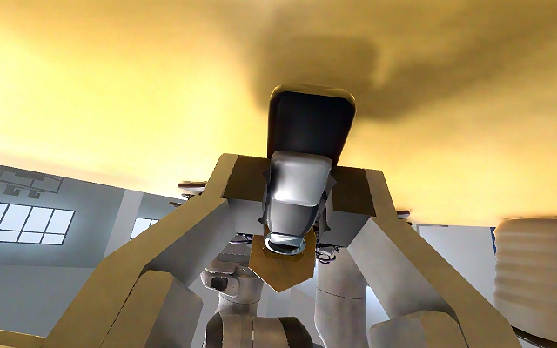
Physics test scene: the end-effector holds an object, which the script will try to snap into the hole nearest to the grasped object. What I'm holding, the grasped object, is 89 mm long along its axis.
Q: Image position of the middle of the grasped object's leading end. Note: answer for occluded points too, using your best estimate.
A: (283, 252)
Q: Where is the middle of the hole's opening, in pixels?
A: (282, 252)
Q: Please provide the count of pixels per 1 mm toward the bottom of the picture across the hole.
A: 1.9
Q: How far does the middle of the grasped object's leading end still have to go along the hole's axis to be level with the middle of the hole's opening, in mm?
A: Unclear when looking along the axis: probably 0 to 9 mm. A side view would help.
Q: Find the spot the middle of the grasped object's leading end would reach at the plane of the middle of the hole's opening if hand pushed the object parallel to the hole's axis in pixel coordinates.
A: (283, 252)
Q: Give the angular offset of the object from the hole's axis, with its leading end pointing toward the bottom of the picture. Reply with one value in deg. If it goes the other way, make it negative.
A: 26
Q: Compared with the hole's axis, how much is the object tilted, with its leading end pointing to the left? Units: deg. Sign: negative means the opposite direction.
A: 5
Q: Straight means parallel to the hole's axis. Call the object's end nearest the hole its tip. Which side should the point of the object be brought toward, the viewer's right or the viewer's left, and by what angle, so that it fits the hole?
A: The viewer's right, 5°
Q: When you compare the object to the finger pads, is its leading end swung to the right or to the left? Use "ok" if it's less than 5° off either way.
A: ok
